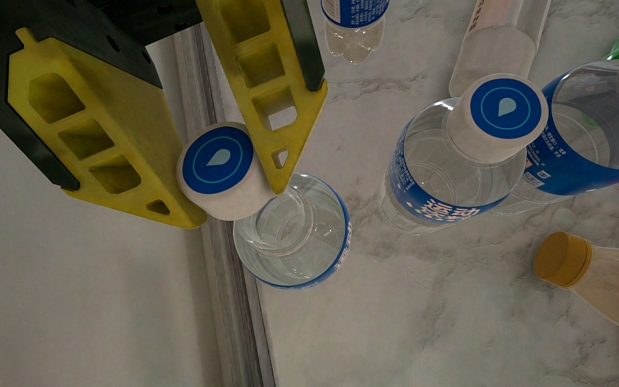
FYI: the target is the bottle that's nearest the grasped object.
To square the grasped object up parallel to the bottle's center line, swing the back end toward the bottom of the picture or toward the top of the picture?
down

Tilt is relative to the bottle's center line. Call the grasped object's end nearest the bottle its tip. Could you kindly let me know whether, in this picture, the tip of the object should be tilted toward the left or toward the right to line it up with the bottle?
The tip should be tilted toward the left.

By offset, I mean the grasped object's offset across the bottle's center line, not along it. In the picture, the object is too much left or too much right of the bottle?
Too much left

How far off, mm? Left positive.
9.1 mm

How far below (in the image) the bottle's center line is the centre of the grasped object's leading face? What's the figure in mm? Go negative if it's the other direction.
-10.8

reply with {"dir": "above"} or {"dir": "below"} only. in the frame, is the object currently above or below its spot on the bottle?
{"dir": "above"}

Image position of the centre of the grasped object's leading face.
(237, 180)

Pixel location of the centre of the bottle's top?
(267, 213)

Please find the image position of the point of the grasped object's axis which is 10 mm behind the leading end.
(224, 166)

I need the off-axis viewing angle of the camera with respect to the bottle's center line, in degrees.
17 degrees

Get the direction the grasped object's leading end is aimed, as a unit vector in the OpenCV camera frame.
[0.22, 0.40, 0.89]

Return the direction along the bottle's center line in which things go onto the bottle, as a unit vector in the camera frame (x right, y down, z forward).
[0.12, 0.22, 0.97]

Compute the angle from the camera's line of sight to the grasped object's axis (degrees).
37 degrees

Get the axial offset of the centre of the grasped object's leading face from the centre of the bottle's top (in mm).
9.3 mm

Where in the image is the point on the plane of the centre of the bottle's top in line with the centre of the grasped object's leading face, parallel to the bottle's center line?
(245, 186)
